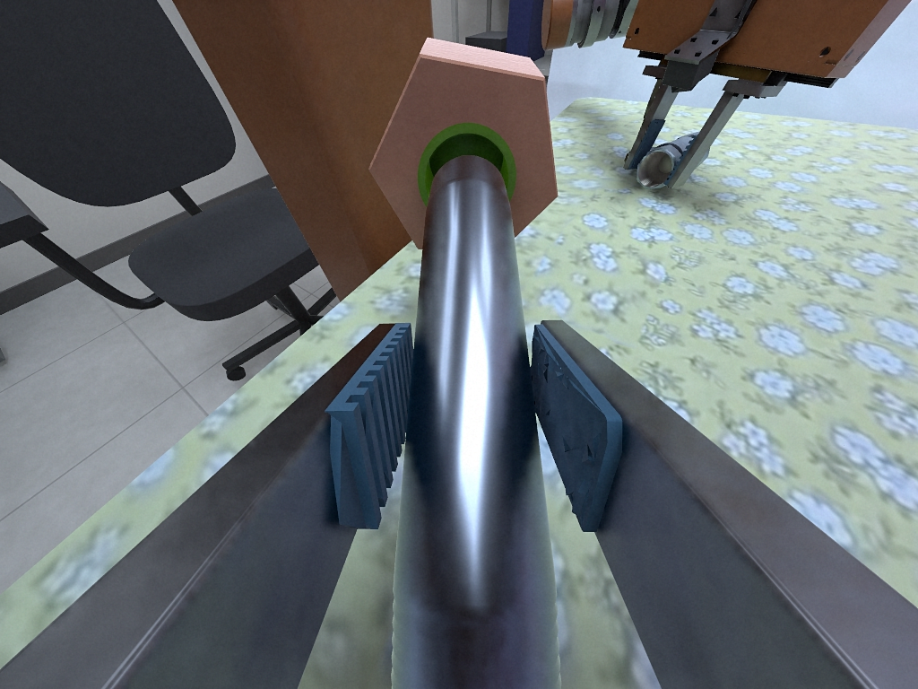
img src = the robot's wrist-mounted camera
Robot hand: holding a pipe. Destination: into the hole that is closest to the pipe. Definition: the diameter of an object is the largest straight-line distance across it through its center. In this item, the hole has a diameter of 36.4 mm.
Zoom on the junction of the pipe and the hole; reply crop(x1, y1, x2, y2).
crop(150, 10, 680, 540)
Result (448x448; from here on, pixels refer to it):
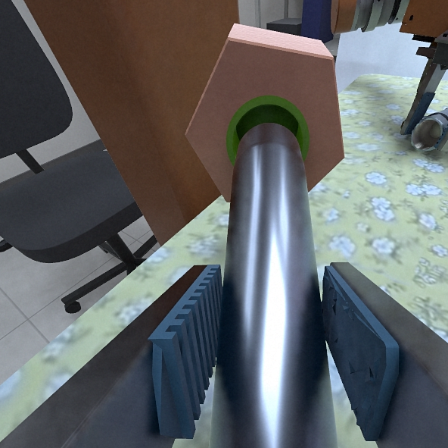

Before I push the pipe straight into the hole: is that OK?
No. Tilt the pipe's back end 9.1° toward the viewer, pivoting on its leading end. Move the pipe 0.0019 m away from the viewer. Then push it straight in.
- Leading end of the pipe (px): (268, 153)
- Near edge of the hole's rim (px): (266, 104)
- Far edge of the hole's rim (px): (268, 180)
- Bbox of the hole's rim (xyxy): [232, 104, 303, 180]
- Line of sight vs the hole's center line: 23.7°
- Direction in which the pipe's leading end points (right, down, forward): [0.00, -0.90, 0.44]
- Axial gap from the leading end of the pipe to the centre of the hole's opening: 0.0113 m
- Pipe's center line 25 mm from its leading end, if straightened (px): (269, 182)
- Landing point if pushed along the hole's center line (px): (268, 143)
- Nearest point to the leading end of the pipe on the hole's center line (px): (267, 157)
